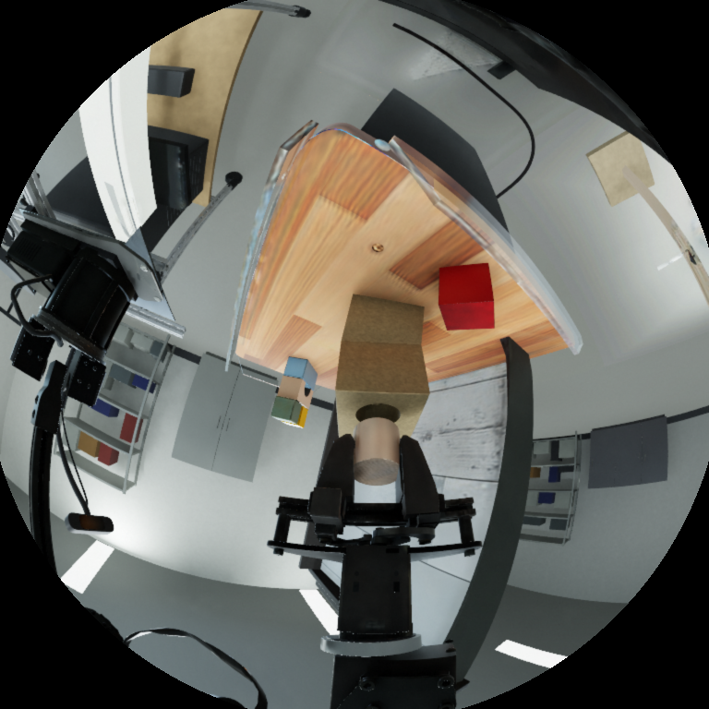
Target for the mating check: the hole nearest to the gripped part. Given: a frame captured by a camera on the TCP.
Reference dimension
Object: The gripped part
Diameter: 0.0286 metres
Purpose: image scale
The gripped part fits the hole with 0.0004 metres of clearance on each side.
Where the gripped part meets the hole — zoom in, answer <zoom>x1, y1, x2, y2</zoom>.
<zoom>310, 390, 440, 520</zoom>
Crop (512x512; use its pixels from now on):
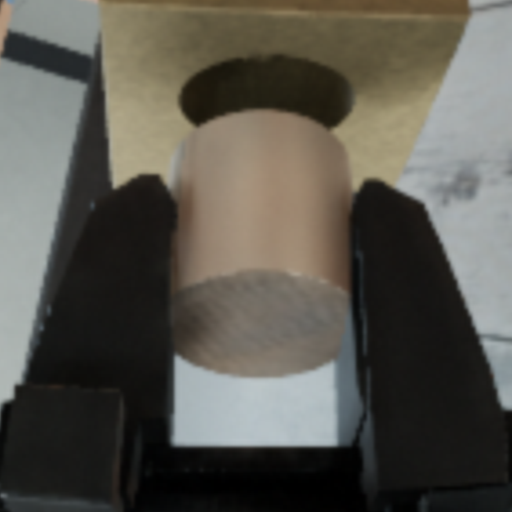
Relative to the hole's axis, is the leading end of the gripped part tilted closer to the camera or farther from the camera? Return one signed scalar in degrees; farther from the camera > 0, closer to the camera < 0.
15
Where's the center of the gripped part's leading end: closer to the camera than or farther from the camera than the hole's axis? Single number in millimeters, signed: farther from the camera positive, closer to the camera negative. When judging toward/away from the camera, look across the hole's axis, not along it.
-1.4
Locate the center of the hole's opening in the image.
(267, 103)
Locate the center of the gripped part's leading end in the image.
(260, 171)
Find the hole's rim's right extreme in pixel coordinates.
(355, 101)
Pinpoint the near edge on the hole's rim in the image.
(267, 55)
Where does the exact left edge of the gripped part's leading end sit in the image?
(169, 172)
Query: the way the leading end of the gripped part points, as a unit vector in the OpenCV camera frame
[0.06, -0.51, 0.86]
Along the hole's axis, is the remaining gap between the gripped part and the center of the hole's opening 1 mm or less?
No
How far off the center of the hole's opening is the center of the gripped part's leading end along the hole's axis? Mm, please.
13.5 mm
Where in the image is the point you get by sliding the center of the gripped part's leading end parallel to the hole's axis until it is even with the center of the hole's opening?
(260, 98)
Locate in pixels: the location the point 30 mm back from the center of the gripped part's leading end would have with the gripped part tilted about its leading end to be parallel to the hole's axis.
(258, 352)
